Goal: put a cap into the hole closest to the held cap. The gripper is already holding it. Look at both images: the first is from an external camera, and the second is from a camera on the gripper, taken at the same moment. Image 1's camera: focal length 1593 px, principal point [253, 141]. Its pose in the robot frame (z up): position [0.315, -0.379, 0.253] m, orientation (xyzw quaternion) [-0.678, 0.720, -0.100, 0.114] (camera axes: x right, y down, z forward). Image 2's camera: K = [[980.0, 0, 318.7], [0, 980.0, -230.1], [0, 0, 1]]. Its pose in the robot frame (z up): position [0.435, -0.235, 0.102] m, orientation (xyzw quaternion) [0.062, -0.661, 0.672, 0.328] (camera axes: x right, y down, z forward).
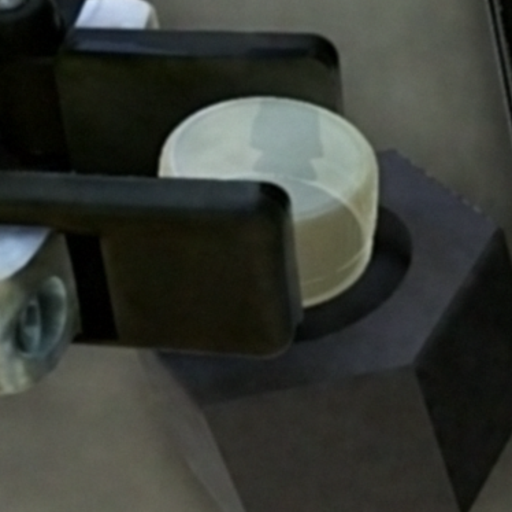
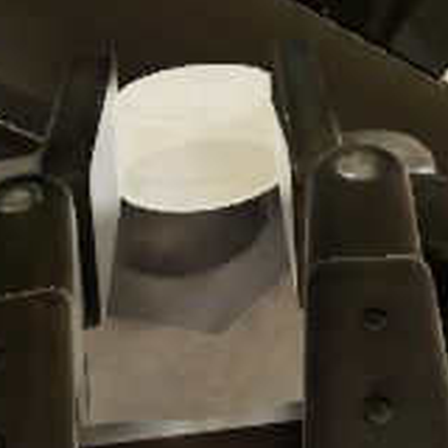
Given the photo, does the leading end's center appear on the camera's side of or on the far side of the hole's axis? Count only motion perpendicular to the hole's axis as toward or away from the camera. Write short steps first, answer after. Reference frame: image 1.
Image 1: leading end at [265, 238], hole at [305, 267]
Image 2: leading end at [202, 171], hole at [182, 203]
Let g be the gap along the axis, d the offset away from image 1's camera, and s the offset to the right in image 1
s ≈ -3.5 mm
In image 1 it looks 5.1 mm out along the axis: 0.79 g + 0.61 d + 0.01 s = 5.1
In image 2 it looks 3.3 mm across the axis (right is positive): -0.93 d - 0.36 s = 3.3
Solving: g = 8.2 mm, d = -2.2 mm
Answer: Camera's side
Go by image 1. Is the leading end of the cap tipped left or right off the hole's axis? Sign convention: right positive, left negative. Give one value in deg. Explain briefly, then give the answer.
Leading end at [265, 238]
10 mm back along its center line: [268, 175]
If it were straight, that would be at [242, 175]
The difference has a component of 24.7 px right
At about 8.18 px/mm, that's 24.7 / 8.18 = 3.0 mm
Its tail end leans asin(3.0 / 10) = 17° that way, so its leading end points left
Answer: -17
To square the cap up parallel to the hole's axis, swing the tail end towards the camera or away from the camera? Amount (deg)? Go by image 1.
7 degrees away
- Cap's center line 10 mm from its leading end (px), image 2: [198, 108]
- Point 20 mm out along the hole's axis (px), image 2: [176, 100]
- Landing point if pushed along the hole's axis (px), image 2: [204, 212]
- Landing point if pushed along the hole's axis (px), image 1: [282, 286]
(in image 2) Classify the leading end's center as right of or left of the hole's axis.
Right
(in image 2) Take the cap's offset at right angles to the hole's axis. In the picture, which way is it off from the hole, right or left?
right
